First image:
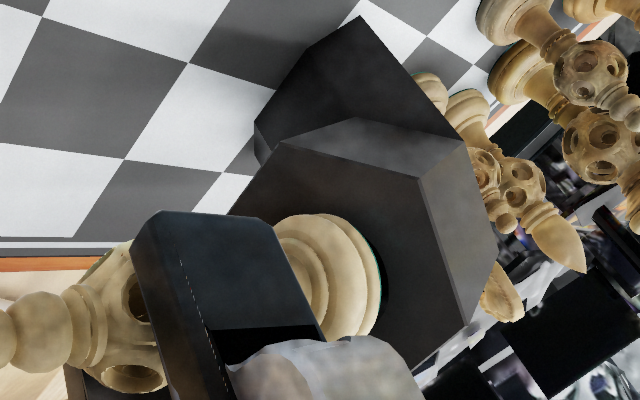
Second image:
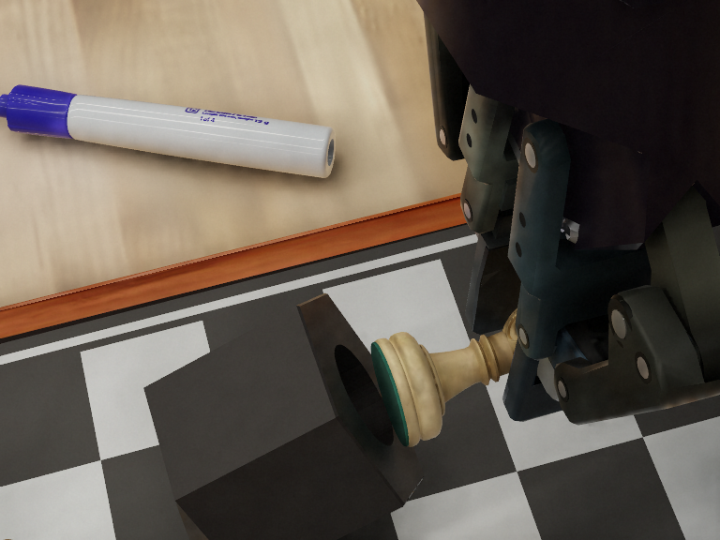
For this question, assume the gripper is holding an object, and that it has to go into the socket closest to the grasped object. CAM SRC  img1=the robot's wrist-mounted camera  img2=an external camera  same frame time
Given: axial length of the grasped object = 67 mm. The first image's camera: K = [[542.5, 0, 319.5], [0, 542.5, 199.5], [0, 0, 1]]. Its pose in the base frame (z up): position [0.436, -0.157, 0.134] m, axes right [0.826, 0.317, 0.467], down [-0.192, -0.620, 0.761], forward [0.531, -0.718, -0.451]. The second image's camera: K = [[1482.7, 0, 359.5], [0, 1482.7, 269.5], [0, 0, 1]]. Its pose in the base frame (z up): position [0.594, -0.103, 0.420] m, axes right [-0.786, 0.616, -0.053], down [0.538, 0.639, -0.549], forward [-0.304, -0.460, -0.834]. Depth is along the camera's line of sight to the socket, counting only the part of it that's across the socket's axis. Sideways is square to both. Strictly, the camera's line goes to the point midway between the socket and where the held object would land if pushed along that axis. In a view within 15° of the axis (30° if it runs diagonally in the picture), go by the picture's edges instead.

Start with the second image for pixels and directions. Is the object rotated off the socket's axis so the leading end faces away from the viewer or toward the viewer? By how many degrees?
toward, 20 degrees
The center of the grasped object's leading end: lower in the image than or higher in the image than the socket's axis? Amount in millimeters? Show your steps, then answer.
Leading end at (387, 396), socket at (364, 394)
Gap along the axis ≈ 5.7 mm
Pushed straight in, it lands at (367, 406)
Its miss has a component of 12.1 px toward the bottom of the picture
Scale that way ≈ 4.03 px/mm
Offset = 12.1 / 4.03 = 3.0 mm
Answer: lower, 3.0 mm
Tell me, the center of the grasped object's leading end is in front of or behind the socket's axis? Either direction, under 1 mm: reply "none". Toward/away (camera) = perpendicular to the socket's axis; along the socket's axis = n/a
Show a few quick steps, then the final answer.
The second image: leading end at (387, 396), socket at (364, 394)
The first image: leading end at (329, 280), socket at (326, 277)
Let g be the gap along the axis, d the offset away from the second image's camera, and s the offset downward in the second image
s ≈ 3.0 mm
In the second image it looks 4.8 mm out along the axis: 0.97 g + 0.25 d = 4.8
In the first image it looks 0.9 mm across the axis (down is positive): -0.86 d - 0.51 s = 0.9
Solving: g = 5.7 mm, d = -2.8 mm
Answer: in front
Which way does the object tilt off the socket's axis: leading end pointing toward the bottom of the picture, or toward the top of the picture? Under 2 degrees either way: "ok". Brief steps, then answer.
Leading end at (387, 396)
30 mm back along its center line: (500, 356)
If it were straight, that would be at (494, 340)
The difference has a component of 17.4 px toward the bottom of the picture
At about 4.08 px/mm, that's 17.4 / 4.08 = 4.3 mm
Its back end leans asin(4.3 / 30) = 8° that way, so its leading end points toward the top of the picture
Answer: up
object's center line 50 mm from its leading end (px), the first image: (93, 319)
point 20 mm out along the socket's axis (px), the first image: (281, 317)
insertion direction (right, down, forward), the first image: [0.43, -0.25, 0.87]
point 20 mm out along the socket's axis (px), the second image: (434, 358)
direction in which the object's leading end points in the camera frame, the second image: [-0.94, 0.31, -0.12]
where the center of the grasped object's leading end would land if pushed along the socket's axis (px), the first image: (340, 270)
